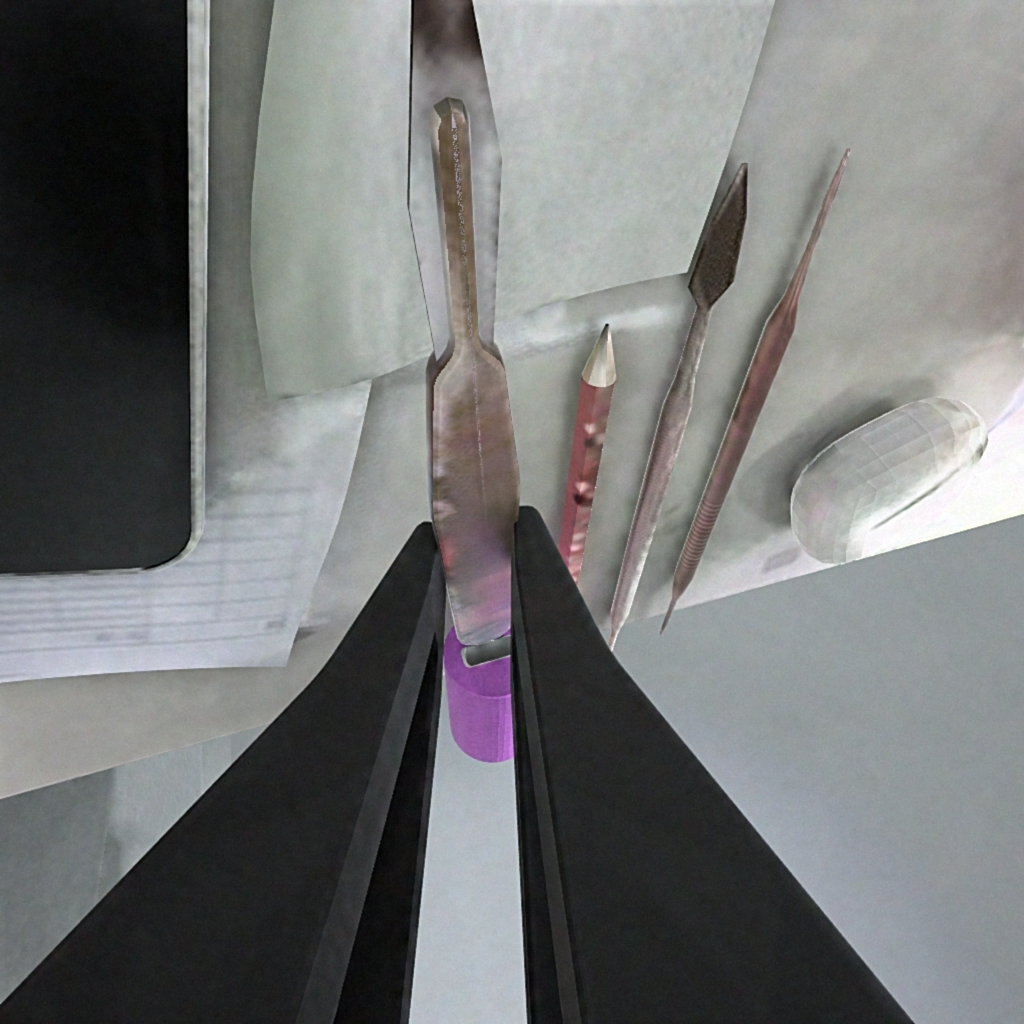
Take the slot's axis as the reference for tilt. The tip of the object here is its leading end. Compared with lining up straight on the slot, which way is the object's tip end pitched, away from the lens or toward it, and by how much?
Away from the lens, 18°

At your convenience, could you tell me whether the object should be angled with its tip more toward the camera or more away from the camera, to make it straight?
Toward

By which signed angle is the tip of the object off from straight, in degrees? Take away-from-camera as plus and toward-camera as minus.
+18°

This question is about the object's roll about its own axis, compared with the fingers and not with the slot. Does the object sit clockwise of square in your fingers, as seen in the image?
No

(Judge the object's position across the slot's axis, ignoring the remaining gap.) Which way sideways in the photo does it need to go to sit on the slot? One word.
right

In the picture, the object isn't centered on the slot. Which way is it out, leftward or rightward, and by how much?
Leftward, 2.1 mm

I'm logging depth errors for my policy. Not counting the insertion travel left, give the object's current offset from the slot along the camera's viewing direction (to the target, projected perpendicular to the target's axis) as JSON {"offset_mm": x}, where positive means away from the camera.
{"offset_mm": -4.1}

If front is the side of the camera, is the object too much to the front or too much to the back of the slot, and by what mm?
Too much to the front, 4.1 mm.

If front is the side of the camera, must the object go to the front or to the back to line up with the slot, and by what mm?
To the back, 4.1 mm.
